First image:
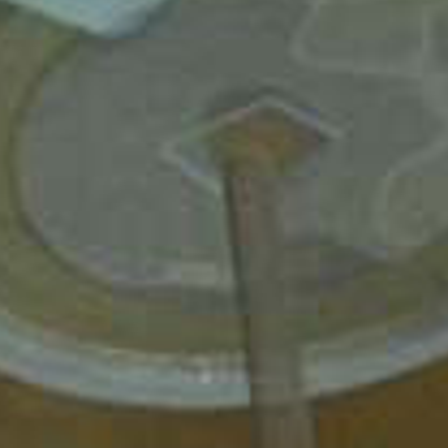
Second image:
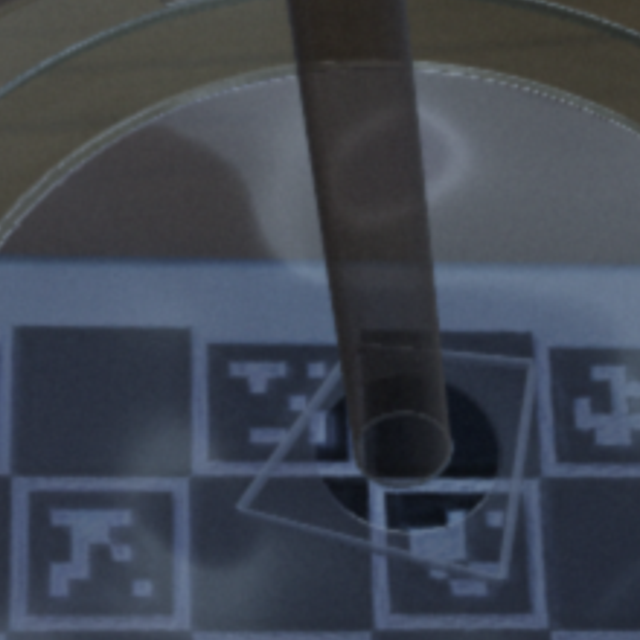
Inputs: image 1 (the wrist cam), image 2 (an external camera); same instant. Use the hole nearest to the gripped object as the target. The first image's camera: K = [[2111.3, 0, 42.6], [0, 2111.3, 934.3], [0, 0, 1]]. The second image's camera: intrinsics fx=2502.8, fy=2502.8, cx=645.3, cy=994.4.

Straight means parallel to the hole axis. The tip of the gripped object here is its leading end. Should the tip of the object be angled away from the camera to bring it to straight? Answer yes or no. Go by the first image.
no
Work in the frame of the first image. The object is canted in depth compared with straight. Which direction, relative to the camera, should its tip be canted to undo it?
Toward the camera
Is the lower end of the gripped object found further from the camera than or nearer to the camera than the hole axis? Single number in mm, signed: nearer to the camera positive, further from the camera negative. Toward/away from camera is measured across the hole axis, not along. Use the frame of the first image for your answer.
0.2
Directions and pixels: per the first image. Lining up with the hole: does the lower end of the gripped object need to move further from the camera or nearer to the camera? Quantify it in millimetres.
0.2 mm further
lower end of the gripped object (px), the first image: (247, 167)
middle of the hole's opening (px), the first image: (245, 159)
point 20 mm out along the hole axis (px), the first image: (263, 300)
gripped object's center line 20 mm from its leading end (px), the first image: (263, 286)
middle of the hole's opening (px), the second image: (402, 466)
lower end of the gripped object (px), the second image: (402, 451)
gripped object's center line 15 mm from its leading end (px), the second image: (379, 263)
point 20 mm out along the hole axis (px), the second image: (414, 252)
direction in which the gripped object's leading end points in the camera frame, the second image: [0.00, 0.50, 0.87]
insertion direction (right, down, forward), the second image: [-0.12, 0.37, 0.92]
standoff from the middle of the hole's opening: 1.3 mm
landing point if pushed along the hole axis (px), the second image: (402, 463)
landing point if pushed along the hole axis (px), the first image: (246, 158)
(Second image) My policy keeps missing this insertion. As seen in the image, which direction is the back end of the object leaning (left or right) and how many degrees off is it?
Left, 7 degrees
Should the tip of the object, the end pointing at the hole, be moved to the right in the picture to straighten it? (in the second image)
No
